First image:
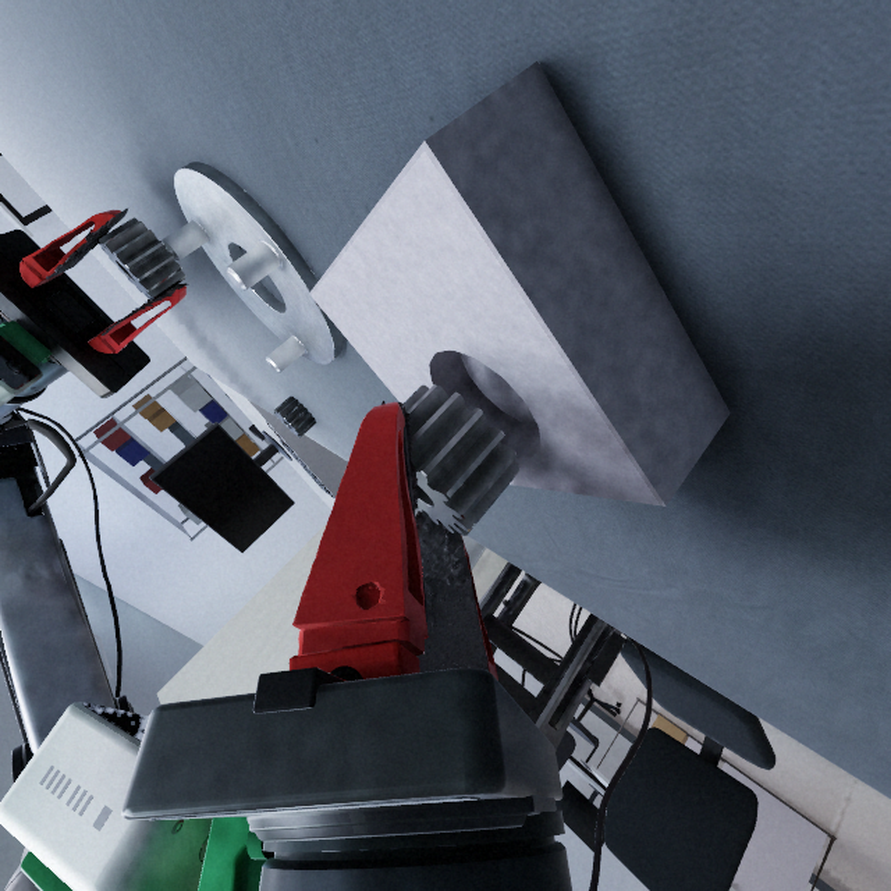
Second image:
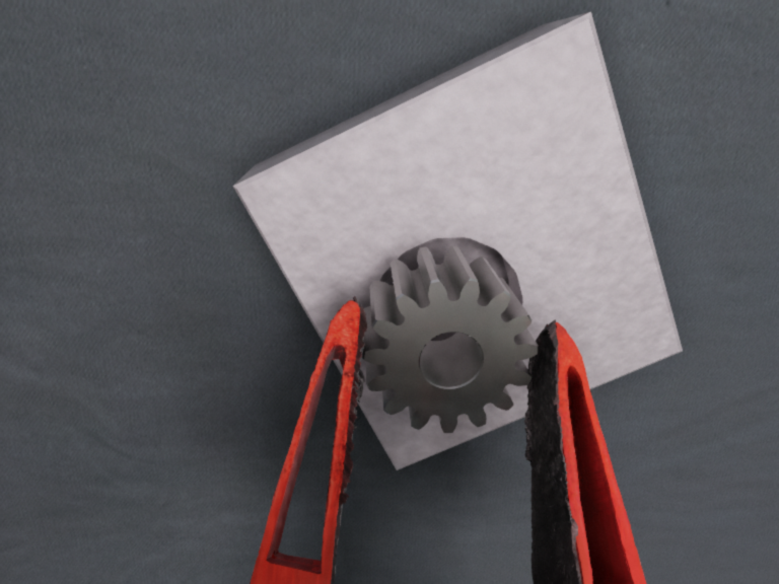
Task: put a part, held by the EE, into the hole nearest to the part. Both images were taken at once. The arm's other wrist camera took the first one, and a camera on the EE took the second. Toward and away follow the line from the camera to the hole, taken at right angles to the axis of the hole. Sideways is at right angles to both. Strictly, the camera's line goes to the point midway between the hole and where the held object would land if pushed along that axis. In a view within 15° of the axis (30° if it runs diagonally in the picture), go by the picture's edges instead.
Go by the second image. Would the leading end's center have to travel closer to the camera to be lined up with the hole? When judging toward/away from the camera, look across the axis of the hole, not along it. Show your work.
The second image: leading end at (436, 316), hole at (448, 310)
The first image: leading end at (466, 433), hole at (482, 407)
Let g be the gap along the axis, d the offset away from the second image's camera, and s the offset to the right in the second image
s ≈ -3.7 mm
In the second image it looks 0.4 mm out along the axis: 0.44 g + 0.9 d + 0.02 s = 0.4
In the first image it looks 9.4 mm out along the axis: 0.9 g - 0.4 d - 0.16 s = 9.4
Solving: g = 8.2 mm, d = -3.5 mm
Final answer: no
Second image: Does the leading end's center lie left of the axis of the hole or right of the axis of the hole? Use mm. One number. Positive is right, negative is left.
-3.7
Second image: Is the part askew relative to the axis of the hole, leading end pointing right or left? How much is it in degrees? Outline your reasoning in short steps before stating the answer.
Leading end at (436, 316)
20 mm back along its center line: (447, 350)
If it were straight, that would be at (449, 349)
The difference has a component of 1.7 px left
At about 4.02 px/mm, that's 1.7 / 4.02 = 0.4 mm
Its back end leans asin(0.4 / 20) = 1° that way, so its leading end points right
Final answer: right, 1°
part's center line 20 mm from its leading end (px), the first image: (426, 477)
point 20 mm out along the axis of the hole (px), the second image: (461, 340)
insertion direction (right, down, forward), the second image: [-0.07, -0.37, 0.93]
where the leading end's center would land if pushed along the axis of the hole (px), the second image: (432, 305)
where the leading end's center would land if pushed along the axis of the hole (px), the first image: (482, 416)
